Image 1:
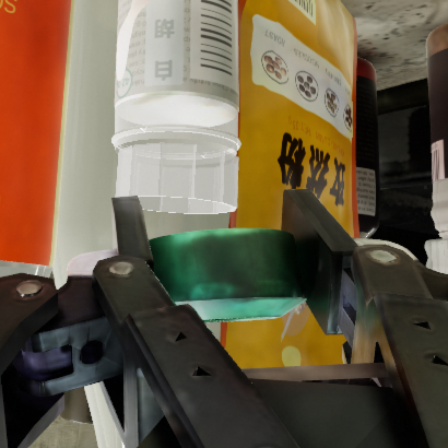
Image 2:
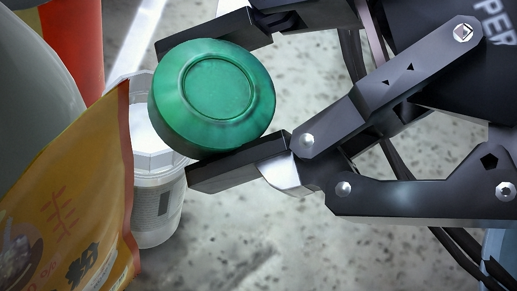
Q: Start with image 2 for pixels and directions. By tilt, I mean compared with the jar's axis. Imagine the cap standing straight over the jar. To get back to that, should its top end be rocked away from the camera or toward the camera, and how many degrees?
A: Away from the camera, 4 degrees.
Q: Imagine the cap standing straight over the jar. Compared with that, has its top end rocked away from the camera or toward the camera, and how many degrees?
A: Toward the camera, 4 degrees.
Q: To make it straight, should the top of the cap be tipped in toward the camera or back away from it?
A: It should be tipped 4 degrees back away from the camera.
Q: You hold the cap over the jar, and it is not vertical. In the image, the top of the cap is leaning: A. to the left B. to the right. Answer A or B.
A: B
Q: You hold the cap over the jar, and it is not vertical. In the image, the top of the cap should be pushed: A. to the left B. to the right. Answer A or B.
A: A
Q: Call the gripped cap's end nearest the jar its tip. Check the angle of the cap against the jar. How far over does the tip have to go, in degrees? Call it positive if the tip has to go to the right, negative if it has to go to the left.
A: +7°
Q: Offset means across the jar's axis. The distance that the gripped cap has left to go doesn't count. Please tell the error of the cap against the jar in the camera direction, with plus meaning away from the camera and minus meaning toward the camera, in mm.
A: -2 mm
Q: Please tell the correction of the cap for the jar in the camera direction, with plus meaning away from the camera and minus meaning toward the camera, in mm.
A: +2 mm
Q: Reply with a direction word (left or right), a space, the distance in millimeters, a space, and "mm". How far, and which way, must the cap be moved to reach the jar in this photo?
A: left 20 mm
